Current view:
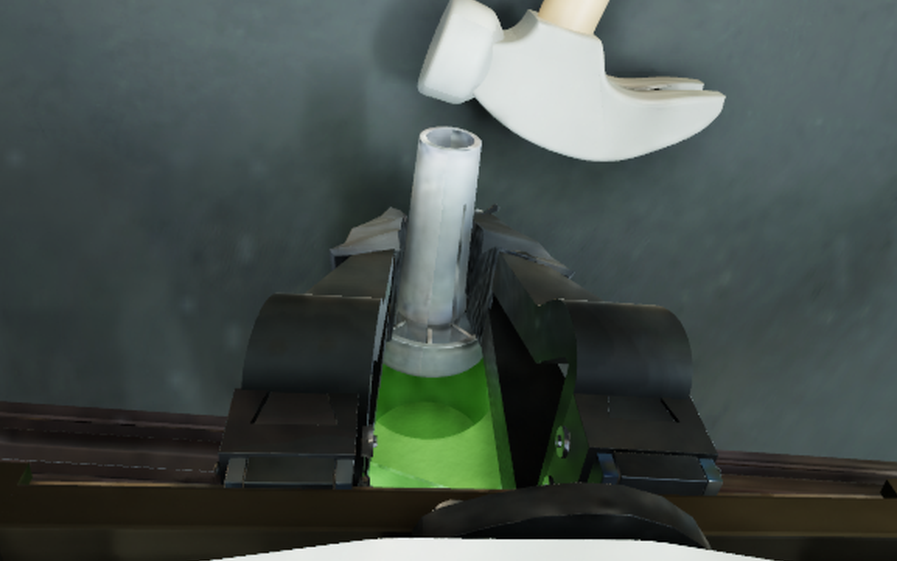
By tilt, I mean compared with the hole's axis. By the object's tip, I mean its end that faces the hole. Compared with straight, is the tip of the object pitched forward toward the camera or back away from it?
The tip is pitched forward toward the camera.
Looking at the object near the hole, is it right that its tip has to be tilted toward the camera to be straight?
No
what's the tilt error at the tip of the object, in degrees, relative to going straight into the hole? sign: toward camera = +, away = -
+11.8°
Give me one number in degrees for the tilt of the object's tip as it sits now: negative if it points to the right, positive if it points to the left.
+3.7°
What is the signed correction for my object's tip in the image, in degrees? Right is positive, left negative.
3.7°
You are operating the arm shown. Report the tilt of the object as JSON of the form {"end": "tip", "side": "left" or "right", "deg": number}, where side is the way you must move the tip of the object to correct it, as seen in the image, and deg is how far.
{"end": "tip", "side": "right", "deg": 3.7}
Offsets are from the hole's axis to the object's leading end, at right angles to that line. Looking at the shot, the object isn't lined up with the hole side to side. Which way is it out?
Left
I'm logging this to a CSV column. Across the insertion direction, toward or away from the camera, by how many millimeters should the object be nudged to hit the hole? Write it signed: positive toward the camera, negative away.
9.9
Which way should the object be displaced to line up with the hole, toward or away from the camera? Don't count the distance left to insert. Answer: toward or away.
toward
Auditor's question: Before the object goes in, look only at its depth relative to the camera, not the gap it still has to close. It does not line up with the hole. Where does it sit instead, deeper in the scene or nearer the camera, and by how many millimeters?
Deeper in the scene, 9.9 mm
